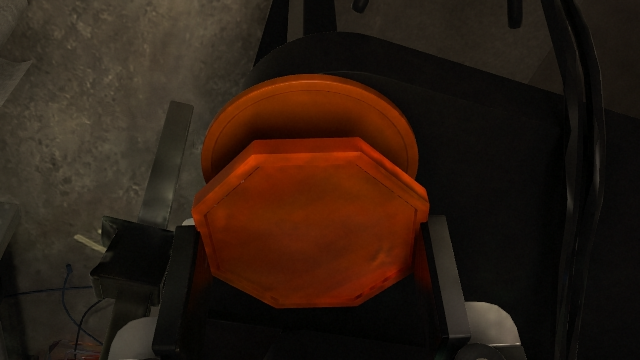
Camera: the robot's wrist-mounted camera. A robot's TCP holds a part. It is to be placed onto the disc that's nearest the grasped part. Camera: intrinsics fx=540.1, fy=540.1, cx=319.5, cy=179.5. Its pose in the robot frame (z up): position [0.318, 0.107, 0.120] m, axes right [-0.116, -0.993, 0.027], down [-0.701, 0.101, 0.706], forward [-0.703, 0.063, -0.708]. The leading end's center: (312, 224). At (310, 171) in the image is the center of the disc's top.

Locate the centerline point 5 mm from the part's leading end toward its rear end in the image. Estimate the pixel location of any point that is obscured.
(312, 236)
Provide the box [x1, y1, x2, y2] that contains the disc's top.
[200, 80, 418, 239]
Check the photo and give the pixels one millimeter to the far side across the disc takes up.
2.3
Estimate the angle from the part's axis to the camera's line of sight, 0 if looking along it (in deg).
46.4
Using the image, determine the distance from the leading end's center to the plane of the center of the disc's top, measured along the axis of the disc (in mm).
17.4
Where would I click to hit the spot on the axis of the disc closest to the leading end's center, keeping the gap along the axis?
(310, 214)
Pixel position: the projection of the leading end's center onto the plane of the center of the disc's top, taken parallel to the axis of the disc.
(311, 181)
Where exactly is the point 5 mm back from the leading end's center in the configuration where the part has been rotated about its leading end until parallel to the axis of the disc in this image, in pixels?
(312, 237)
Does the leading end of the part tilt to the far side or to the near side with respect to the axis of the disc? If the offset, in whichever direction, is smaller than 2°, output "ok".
Far side
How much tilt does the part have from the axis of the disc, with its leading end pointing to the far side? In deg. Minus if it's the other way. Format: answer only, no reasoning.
3.1
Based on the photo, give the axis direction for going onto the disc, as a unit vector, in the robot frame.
[0.00, 0.00, -1.00]
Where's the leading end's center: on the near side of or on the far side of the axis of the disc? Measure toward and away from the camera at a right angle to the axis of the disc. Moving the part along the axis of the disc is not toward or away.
Far side
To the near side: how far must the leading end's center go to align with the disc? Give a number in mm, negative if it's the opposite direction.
4.3
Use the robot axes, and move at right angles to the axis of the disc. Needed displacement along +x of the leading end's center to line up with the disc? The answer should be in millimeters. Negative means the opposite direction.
4.3
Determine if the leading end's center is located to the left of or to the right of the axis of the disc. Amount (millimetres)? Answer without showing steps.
0.4 mm right
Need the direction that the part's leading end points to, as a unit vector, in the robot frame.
[-0.06, 0.00, -1.00]
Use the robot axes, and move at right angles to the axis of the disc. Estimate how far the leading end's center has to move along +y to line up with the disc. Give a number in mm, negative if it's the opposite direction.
-0.1
